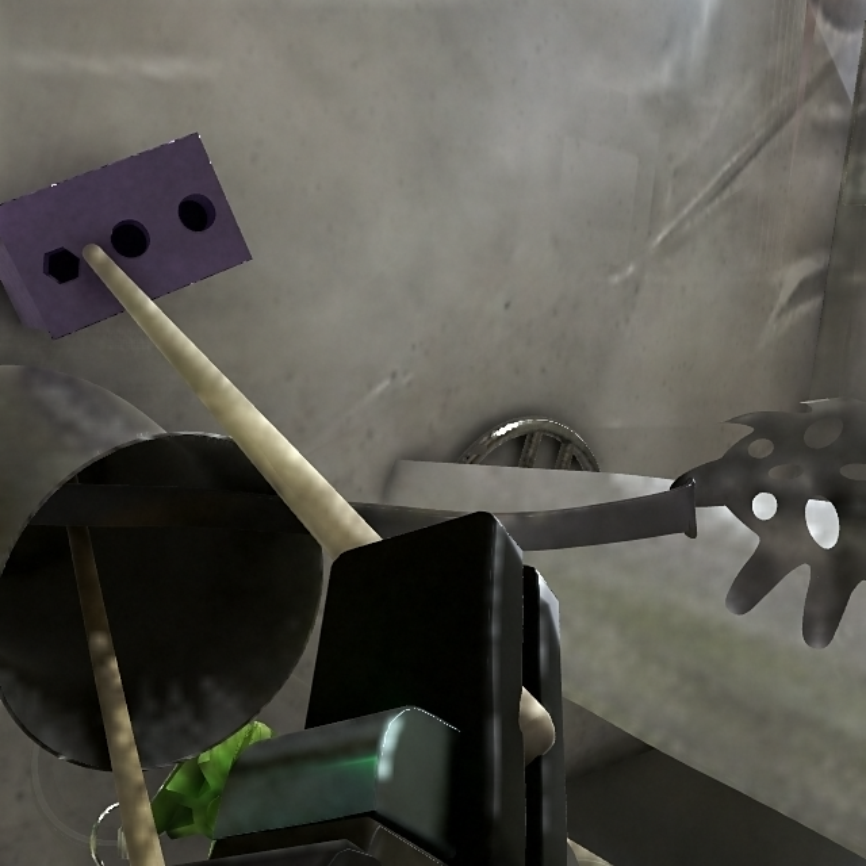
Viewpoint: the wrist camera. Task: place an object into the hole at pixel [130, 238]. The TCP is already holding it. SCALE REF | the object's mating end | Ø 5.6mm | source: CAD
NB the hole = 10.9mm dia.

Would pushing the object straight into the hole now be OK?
Not yet. Swing the object's back end 10° to the left and 14° toward the top of the picture, pivoting on its leading end. Shift the object 11.0 mm to the right and 4.0 mm toward the top of the picture. Then guide it straight in.
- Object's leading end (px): (91, 252)
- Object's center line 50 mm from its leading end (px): (130, 295)
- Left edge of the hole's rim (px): (110, 238)
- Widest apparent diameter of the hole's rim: 40 px
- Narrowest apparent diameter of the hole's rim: 37 px
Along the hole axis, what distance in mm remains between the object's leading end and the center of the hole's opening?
Hard to tell when looking along the axis: roughly 0 to 7 mm. A look from the side would help.
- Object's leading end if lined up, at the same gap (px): (130, 238)
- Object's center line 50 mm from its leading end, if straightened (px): (87, 246)
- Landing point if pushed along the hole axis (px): (91, 252)
